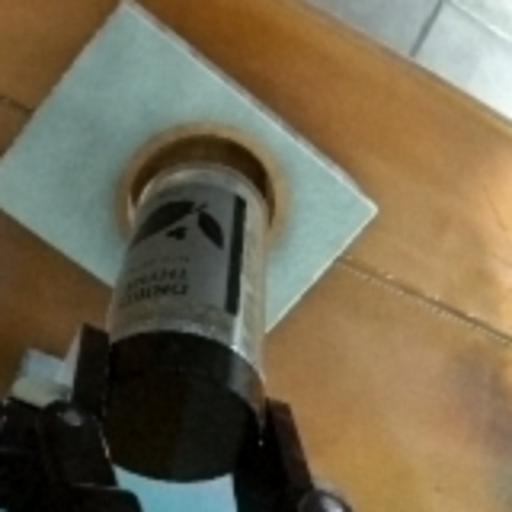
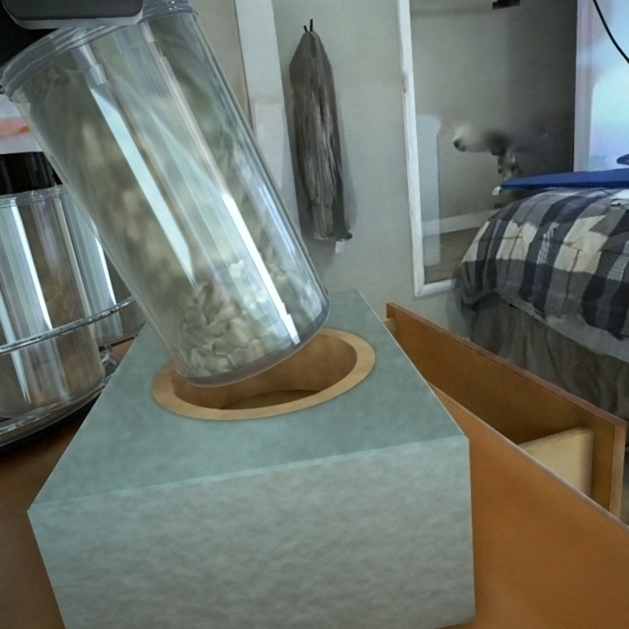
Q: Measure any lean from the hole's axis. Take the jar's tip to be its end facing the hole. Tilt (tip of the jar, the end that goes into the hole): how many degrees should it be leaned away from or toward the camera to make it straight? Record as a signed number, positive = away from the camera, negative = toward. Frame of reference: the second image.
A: -2°
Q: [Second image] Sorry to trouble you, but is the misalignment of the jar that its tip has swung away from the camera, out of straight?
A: Yes
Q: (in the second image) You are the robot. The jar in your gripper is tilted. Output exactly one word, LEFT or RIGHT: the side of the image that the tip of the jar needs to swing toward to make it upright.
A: LEFT
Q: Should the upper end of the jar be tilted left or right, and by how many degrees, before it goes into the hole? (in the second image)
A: Right, 18 degrees
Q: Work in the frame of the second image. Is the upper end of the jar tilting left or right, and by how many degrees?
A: Left, 18 degrees
